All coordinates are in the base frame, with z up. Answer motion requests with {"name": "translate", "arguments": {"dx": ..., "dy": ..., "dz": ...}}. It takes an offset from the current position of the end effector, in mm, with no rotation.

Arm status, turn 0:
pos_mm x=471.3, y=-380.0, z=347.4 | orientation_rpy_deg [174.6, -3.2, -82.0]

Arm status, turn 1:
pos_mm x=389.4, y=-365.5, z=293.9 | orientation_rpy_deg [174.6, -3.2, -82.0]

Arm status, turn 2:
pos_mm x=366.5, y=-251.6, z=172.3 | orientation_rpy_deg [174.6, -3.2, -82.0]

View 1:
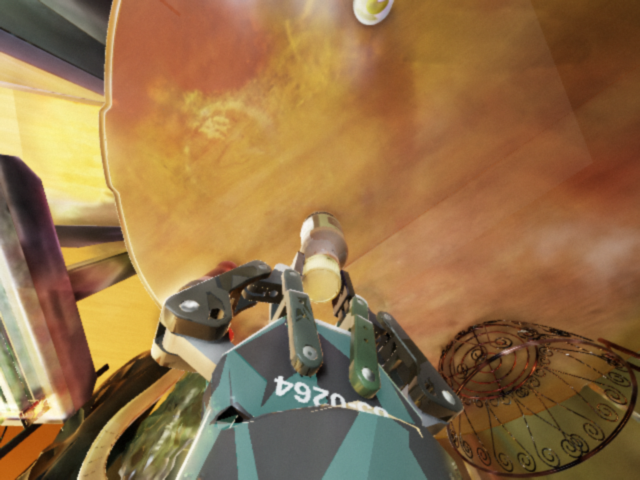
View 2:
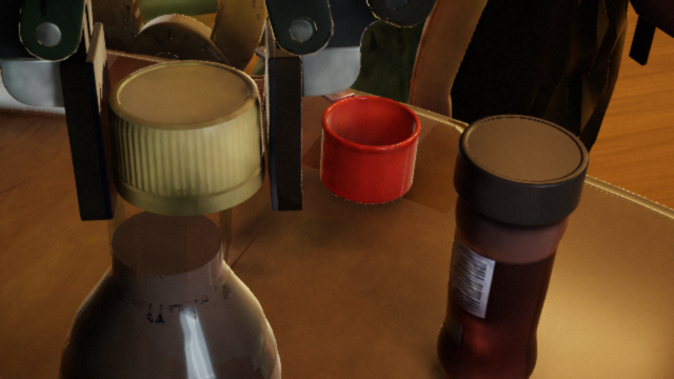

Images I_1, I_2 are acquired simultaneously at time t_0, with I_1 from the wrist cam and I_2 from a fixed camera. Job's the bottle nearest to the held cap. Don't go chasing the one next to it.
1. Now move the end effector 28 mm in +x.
{"name": "translate", "arguments": {"dx": 28.0, "dy": 0.0, "dz": 0.0}}
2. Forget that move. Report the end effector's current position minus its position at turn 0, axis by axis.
x=-104.8, y=128.4, z=-175.1
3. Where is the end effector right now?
x=366.5, y=-251.6, z=172.3
